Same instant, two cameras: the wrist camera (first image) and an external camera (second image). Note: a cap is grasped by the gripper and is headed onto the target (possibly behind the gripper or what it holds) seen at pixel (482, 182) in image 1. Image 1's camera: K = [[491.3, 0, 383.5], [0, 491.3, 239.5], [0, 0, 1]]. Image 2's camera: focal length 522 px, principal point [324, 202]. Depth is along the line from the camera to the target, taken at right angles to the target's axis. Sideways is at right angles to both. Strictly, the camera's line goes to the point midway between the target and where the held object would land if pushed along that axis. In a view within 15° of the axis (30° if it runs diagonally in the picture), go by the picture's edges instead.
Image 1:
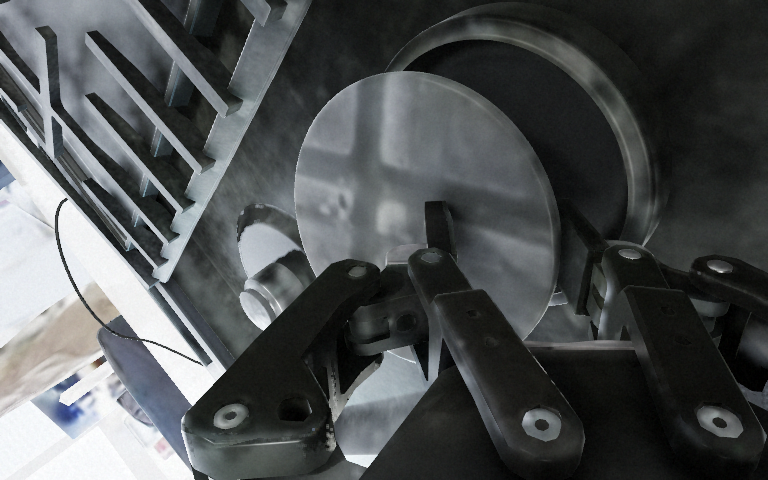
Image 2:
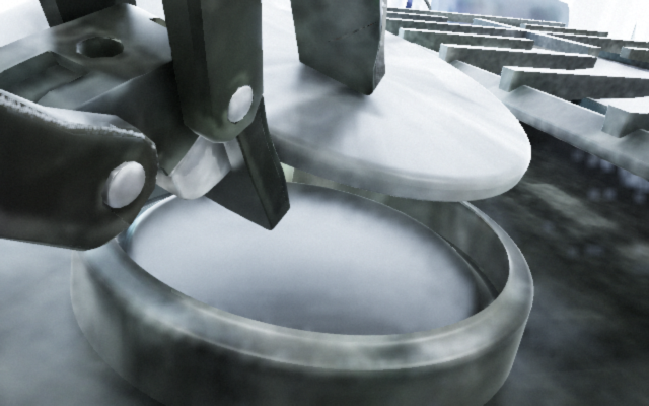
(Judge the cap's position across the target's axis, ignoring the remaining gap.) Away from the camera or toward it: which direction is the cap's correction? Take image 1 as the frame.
Toward the camera.
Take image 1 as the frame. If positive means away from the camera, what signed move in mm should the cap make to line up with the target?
-11 mm
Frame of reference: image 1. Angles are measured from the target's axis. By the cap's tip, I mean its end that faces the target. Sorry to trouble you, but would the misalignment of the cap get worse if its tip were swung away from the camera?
Yes
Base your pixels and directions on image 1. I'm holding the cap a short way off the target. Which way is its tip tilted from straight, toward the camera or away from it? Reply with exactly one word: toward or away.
away
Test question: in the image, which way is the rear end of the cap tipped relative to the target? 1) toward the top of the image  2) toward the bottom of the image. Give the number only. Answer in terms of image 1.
1
